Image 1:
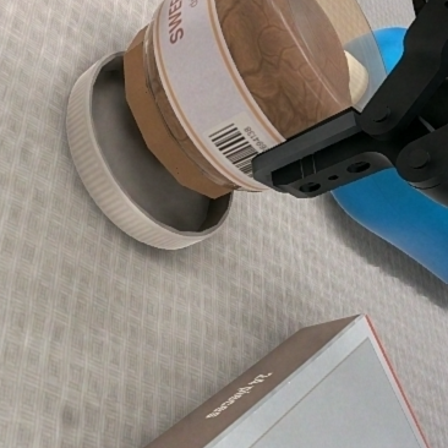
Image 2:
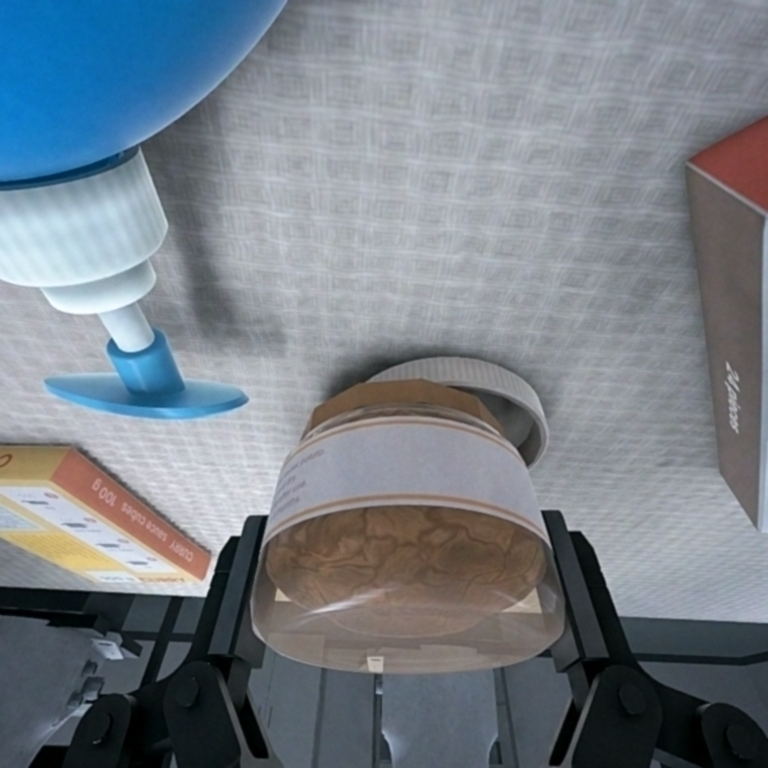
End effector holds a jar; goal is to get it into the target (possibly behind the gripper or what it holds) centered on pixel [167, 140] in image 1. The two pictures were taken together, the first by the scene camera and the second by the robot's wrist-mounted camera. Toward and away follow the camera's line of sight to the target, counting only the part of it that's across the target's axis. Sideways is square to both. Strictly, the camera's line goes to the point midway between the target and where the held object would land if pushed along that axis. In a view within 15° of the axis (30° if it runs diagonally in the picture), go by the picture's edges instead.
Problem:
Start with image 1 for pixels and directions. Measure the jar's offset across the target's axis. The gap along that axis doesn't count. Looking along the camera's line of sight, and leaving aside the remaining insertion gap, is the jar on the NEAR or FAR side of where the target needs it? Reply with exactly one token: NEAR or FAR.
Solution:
FAR
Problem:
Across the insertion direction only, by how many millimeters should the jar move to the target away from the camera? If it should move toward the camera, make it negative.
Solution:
-17.2 mm
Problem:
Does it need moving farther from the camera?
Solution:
No.
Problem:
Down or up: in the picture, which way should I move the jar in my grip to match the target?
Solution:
down
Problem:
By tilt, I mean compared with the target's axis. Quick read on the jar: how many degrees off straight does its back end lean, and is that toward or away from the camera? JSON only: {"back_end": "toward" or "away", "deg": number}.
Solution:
{"back_end": "away", "deg": 1.6}
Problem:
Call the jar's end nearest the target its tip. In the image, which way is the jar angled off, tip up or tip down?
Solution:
Tip up
